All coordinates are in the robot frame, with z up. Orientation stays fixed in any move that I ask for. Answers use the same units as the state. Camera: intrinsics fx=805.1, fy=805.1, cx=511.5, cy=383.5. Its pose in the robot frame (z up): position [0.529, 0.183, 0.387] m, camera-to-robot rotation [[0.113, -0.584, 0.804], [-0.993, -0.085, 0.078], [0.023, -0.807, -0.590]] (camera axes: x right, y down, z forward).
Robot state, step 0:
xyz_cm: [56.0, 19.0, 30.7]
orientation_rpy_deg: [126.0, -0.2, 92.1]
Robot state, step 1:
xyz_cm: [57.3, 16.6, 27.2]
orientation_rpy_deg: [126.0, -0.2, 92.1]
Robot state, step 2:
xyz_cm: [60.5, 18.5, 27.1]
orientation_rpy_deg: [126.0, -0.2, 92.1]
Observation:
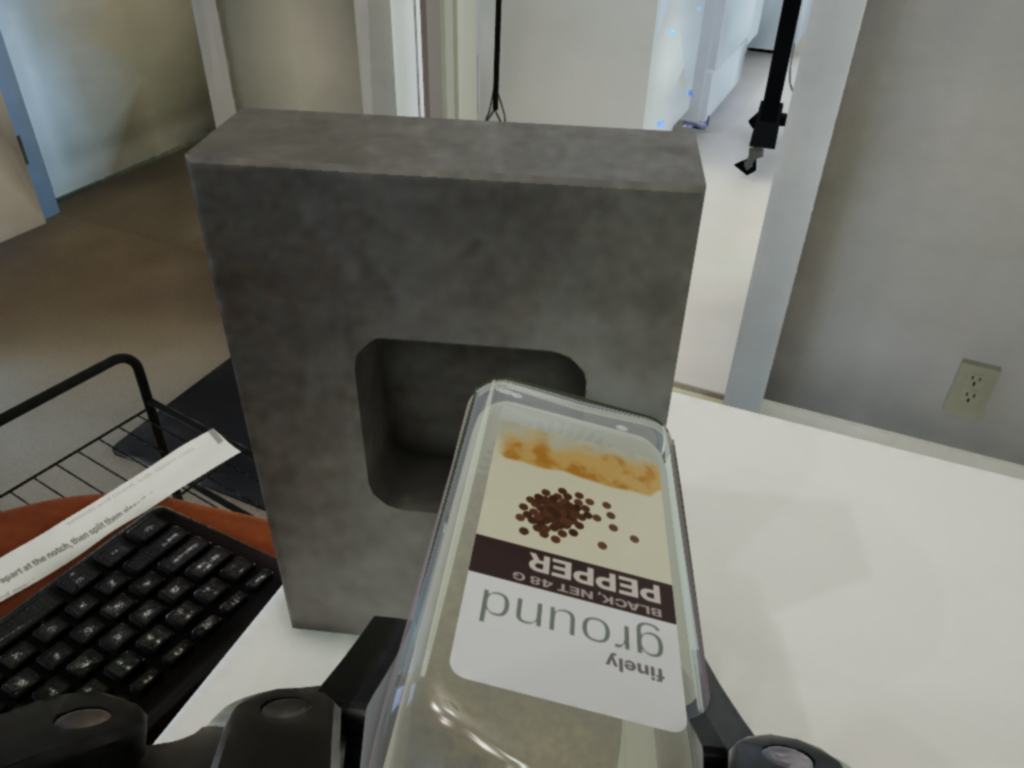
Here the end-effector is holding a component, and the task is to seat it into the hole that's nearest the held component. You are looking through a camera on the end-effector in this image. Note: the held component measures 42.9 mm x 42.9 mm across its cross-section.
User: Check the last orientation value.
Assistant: [126.0, -0.2, 92.1]
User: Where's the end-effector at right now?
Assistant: [60.5, 18.5, 27.1]
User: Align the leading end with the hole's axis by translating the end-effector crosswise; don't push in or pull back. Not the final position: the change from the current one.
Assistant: [0.0, 1.8, 0.6]
